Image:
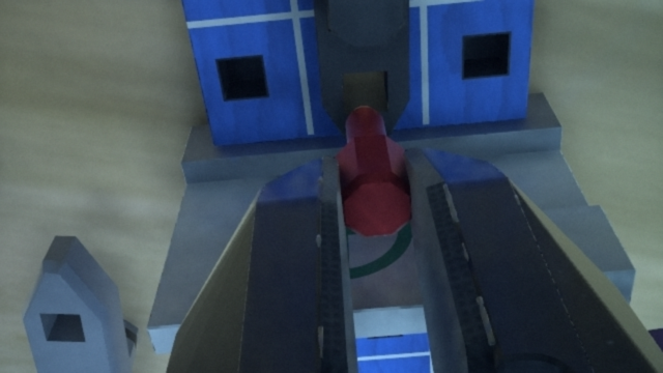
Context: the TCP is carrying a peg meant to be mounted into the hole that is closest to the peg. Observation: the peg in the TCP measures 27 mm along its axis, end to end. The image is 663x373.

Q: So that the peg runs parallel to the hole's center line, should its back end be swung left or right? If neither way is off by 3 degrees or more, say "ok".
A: ok
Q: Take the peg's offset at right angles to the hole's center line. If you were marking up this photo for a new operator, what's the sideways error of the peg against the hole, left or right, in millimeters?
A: Left, 0.7 mm
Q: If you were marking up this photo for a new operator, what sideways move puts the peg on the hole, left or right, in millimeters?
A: Right, 0.7 mm
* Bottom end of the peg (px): (363, 116)
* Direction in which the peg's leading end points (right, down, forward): [-0.03, -0.57, 0.82]
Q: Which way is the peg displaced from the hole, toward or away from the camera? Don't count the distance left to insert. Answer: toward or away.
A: away
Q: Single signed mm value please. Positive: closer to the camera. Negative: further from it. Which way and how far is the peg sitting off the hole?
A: -3.7
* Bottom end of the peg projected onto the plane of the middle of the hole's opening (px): (363, 112)
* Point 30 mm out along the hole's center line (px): (376, 196)
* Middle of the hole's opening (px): (365, 92)
